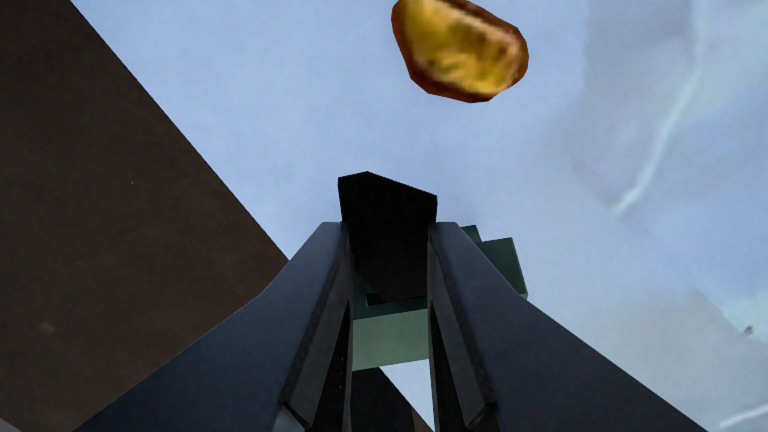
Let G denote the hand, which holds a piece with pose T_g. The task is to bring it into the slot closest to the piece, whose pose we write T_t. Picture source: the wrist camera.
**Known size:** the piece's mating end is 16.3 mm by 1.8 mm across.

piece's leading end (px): (400, 298)
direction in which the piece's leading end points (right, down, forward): [0.15, 0.63, 0.76]
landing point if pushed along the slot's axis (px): (401, 304)

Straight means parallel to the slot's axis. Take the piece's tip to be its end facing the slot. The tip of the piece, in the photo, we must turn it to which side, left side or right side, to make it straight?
left

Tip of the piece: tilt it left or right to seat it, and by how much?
Left by 4°

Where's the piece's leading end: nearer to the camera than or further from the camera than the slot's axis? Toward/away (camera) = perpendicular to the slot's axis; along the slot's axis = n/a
nearer

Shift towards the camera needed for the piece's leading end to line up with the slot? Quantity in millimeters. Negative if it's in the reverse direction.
-2.4
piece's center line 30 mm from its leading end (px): (376, 204)

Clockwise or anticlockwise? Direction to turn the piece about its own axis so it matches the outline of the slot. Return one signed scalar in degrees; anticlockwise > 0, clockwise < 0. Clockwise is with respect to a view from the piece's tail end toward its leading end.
+7

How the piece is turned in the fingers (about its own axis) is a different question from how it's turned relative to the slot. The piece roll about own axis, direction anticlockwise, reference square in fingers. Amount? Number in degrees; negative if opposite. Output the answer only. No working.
0
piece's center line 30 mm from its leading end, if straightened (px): (391, 222)

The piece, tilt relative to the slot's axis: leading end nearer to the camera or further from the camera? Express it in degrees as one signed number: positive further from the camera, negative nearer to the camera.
-8

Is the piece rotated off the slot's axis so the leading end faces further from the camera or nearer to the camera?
nearer
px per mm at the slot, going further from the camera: 4.3
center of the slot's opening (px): (406, 293)
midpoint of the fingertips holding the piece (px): (389, 250)
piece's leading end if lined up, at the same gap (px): (405, 287)
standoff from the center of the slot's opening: 3.0 mm
